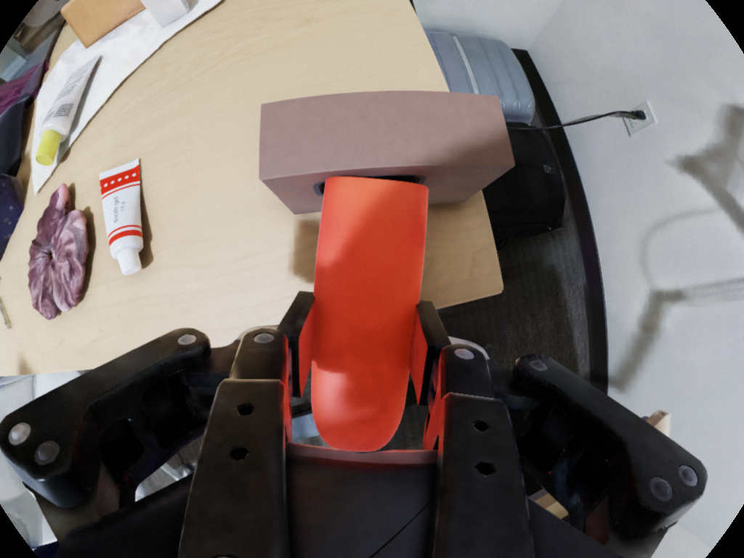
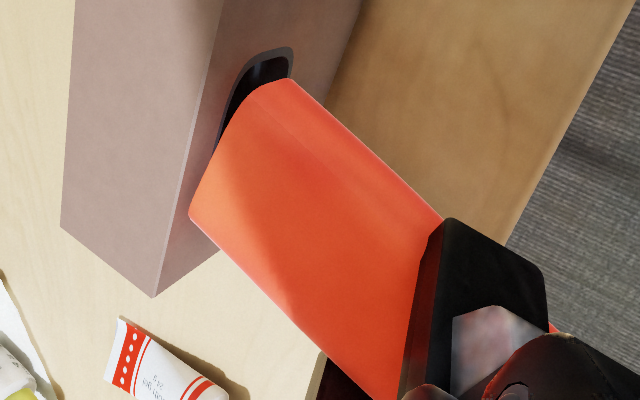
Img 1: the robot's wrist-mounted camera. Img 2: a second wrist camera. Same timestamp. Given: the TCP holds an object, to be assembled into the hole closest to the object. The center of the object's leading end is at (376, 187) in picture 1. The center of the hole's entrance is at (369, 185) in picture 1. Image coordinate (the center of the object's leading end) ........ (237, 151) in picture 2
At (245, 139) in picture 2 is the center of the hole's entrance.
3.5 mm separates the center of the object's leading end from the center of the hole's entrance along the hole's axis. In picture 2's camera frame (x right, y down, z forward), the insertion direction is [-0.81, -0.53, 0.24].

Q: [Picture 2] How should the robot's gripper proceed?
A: Swing the object's rear end 10 degrees up in the image and 4 degrees toward the camera, pivoting on its leading end. Shift the object 3 mm up in the image and 8 mm away from the camera. Then guide it straight in.

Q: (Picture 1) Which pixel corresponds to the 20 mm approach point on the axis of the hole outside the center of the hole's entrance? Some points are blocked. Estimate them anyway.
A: (373, 230)

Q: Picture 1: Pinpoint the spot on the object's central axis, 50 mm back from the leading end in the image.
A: (365, 312)

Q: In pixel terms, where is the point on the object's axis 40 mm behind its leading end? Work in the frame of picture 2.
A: (367, 275)

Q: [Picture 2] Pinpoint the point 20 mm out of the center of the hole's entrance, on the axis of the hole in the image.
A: (312, 183)

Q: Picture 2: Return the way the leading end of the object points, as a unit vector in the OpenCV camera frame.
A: [-0.72, -0.67, 0.17]

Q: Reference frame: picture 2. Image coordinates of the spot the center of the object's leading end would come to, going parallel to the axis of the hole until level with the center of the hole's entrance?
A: (225, 143)

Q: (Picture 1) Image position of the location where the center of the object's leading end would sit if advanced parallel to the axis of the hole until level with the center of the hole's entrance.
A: (375, 178)

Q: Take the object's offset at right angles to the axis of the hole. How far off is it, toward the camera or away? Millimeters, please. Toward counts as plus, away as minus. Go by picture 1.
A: +8 mm

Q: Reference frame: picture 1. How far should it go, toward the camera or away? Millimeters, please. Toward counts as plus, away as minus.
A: -8 mm
